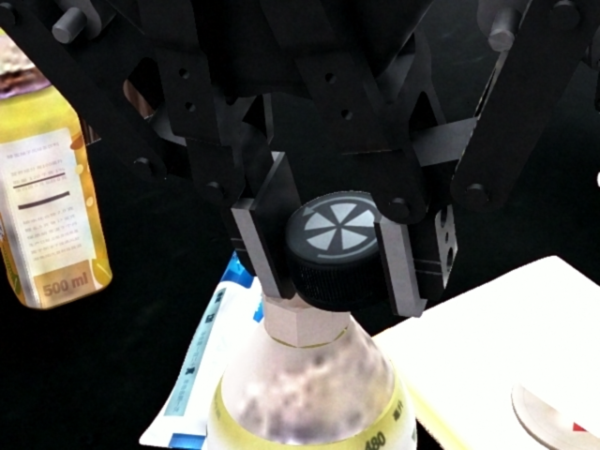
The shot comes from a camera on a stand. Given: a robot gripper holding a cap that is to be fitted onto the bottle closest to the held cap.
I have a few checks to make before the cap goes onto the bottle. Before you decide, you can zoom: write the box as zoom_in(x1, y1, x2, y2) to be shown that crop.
zoom_in(210, 140, 510, 440)
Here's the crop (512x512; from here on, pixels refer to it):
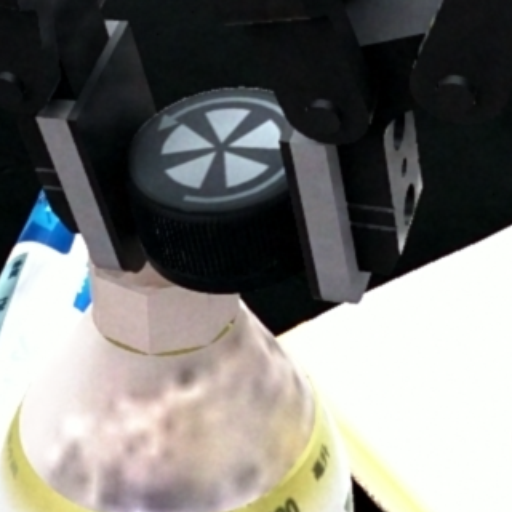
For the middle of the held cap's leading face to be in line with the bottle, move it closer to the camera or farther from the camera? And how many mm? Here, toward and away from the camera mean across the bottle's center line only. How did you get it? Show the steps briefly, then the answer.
Bottom at (237, 223), bottle at (162, 247)
Gap along the axis ≈ 9.1 mm
Pushed straight on, it lands at (238, 268)
Its miss has a component of 22.8 px closer to the camera
Scale that way ≈ 3.7 px/mm
Offset = 22.8 / 3.7 = 6.2 mm
Answer: 6.2 mm farther
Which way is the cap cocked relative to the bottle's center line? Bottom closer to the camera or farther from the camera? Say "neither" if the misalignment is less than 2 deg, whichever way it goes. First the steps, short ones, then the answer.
If it were straight, the cap would be seen about 54° from end-on
It's seen about 47° from end-on
Its upper end leans 54 - 47 = 7° closer to the camera, so its bottom points farther from the camera
Answer: Farther
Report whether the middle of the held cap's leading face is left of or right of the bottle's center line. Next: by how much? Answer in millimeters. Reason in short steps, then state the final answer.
Bottom at (237, 223), bottle at (162, 247)
Gap along the axis ≈ 9.1 mm
Pushed straight on, it lands at (238, 268)
Its miss has a component of 75.7 px right
Scale that way ≈ 6.05 px/mm
Offset = 75.7 / 6.05 = 12.5 mm
Answer: 12.5 mm right
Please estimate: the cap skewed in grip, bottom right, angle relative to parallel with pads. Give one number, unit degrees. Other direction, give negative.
0
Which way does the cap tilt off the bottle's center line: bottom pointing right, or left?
Right
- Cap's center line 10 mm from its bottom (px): (227, 177)
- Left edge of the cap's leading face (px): (141, 237)
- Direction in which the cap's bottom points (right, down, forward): [0.20, 0.75, 0.63]
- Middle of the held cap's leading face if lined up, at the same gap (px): (160, 202)
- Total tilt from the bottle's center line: 11 deg
